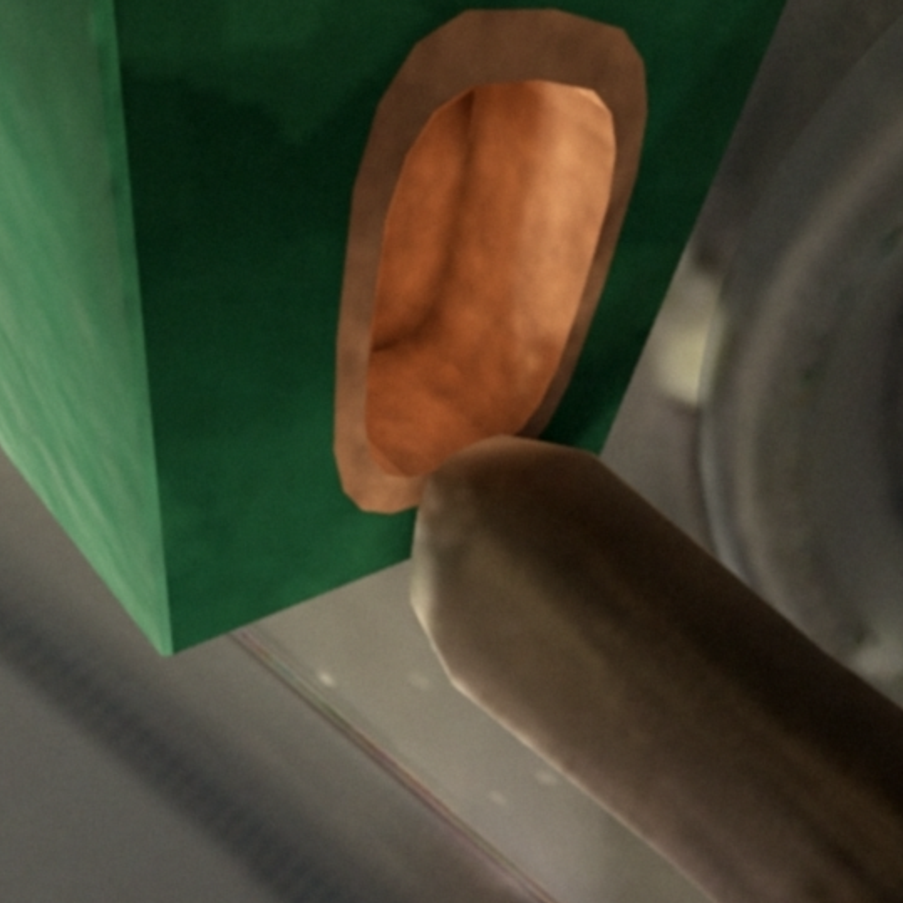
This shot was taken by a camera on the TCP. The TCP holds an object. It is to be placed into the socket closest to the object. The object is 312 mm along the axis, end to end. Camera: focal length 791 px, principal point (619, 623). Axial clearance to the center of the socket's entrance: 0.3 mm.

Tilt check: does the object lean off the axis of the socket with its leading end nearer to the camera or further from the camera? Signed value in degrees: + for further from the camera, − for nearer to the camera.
-1
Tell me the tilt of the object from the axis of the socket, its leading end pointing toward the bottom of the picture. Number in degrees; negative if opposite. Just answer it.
5
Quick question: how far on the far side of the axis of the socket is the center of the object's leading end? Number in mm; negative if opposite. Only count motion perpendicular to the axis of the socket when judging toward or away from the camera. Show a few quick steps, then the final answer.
Leading end at (453, 520), socket at (488, 309)
Gap along the axis ≈ 0.3 mm
Pushed straight in, it lands at (451, 517)
Its miss has a component of 112.5 px further from the camera
Scale that way ≈ 7.29 px/mm
Offset = 112.5 / 7.29 = 15.4 mm
=> 15.4
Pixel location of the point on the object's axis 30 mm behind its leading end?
(718, 738)
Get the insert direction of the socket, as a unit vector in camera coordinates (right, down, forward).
[-0.69, -0.67, 0.28]
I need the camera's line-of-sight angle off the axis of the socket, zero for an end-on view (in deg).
53°
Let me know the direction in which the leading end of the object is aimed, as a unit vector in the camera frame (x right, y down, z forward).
[-0.75, -0.61, 0.26]
